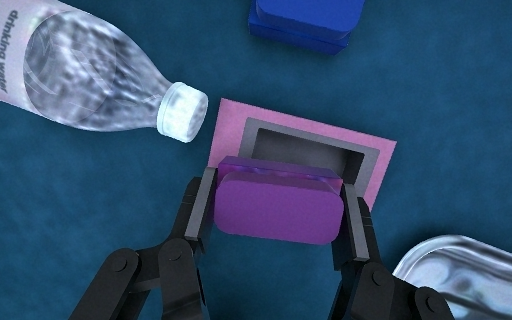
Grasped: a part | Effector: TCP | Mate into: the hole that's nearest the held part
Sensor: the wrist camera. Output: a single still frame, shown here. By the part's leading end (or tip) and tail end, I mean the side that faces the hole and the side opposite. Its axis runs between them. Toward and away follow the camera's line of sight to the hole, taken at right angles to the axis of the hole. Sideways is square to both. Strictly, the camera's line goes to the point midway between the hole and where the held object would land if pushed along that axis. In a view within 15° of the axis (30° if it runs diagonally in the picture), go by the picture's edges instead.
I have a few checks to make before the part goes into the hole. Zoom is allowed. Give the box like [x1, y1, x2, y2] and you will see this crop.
[160, 40, 430, 310]
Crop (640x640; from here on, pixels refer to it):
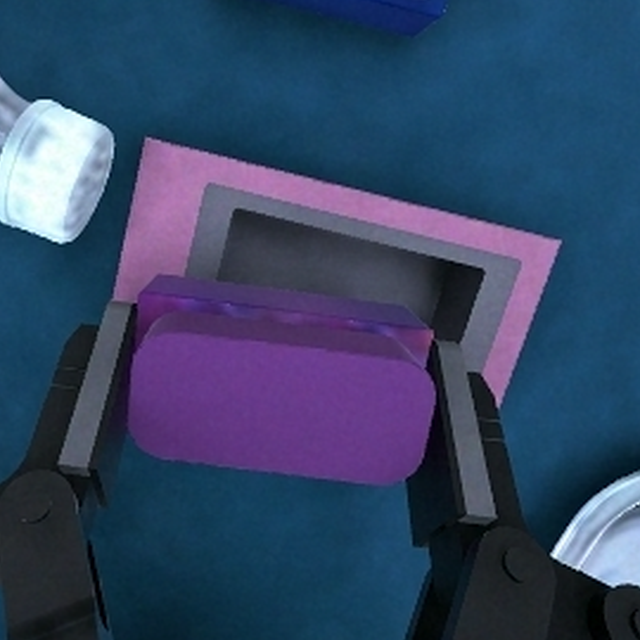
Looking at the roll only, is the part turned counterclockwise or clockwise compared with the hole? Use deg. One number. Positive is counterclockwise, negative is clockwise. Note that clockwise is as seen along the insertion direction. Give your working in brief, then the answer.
Across its leading end, its midline runs from [149, 332] to [394, 364]
Matched to the hole, that would run from [151, 319] to [391, 376]
So it's rolled about 6° counterclockwise
Answer: 6
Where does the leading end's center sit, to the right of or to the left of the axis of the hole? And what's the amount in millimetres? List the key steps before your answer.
Leading end at [272, 348], hole at [341, 305]
Gap along the axis ≈ 10.4 mm
Pushed straight in, it lands at [269, 335]
Its miss has a component of 78.3 px left
Scale that way ≈ 3.78 px/mm
Offset = 78.3 / 3.78 = 20.7 mm
Answer: left, 20.7 mm
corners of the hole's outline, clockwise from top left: [233, 206], [486, 269], [442, 396], [201, 339]
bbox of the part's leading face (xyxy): [143, 271, 406, 420]
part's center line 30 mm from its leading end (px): [280, 398]
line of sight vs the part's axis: 19°
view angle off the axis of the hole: 18°
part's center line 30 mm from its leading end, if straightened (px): [282, 397]
